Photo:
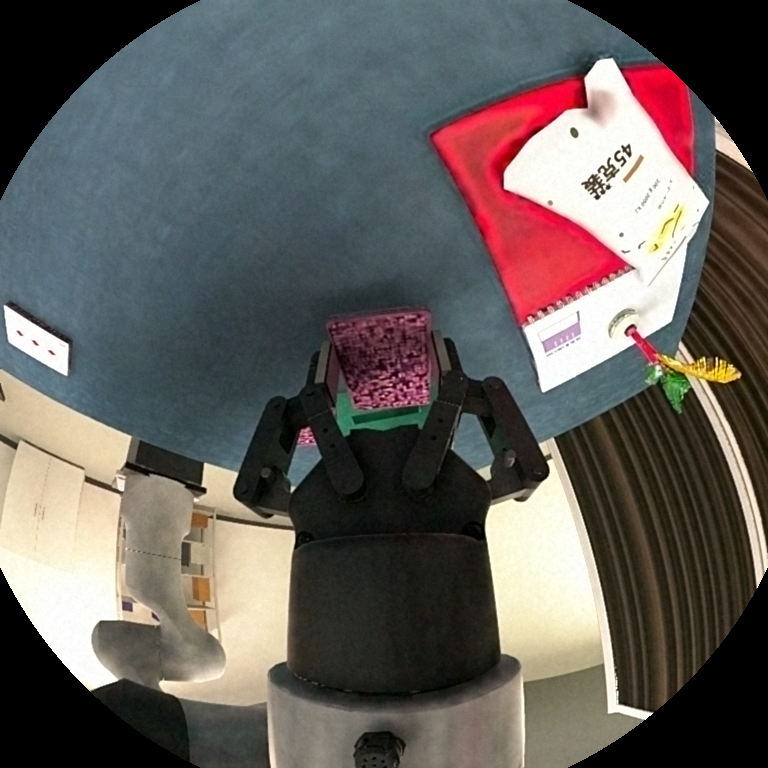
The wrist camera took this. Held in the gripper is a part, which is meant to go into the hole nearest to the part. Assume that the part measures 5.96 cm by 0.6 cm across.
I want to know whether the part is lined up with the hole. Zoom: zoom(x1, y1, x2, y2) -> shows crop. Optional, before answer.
zoom(290, 230, 520, 460)
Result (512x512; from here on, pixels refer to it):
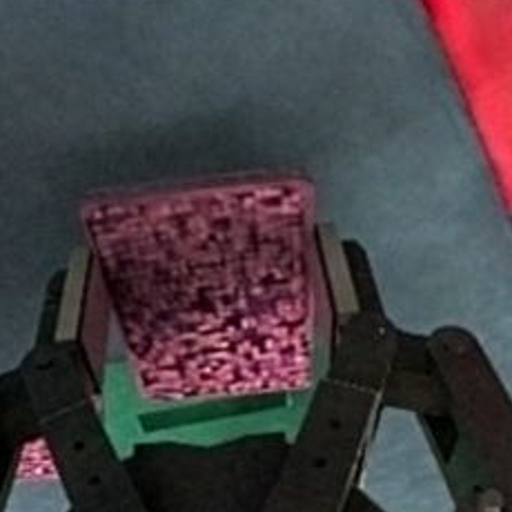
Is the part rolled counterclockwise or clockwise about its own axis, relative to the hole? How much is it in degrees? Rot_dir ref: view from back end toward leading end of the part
Clockwise, 6 degrees
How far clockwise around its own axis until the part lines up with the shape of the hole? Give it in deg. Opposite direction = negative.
-6
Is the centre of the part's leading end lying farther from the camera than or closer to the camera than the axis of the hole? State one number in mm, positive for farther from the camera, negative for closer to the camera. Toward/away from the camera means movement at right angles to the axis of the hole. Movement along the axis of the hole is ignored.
-10
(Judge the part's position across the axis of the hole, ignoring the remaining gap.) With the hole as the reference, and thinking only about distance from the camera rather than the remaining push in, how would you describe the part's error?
Closer to the camera than the target
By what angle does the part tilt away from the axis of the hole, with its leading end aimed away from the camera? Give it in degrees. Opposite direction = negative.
-4
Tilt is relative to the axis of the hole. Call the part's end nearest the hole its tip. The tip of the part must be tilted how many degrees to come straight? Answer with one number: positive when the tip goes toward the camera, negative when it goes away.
-4°
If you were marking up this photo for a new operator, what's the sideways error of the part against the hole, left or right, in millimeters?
Right, 7 mm
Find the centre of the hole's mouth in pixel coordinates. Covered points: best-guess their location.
x=213, y=410
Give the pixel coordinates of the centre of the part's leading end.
x=226, y=388
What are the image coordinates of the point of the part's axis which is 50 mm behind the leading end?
x=211, y=291
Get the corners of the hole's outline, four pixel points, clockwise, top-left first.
x=136, y=414, x=287, y=386, x=292, y=405, x=138, y=434
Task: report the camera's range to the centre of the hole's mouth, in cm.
26.3 cm
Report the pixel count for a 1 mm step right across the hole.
2.5
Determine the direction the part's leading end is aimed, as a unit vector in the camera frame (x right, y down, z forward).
[0.11, 0.62, 0.78]
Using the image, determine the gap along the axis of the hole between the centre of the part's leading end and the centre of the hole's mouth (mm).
32 mm
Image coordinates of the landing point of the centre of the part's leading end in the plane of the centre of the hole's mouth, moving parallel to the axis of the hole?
x=233, y=429
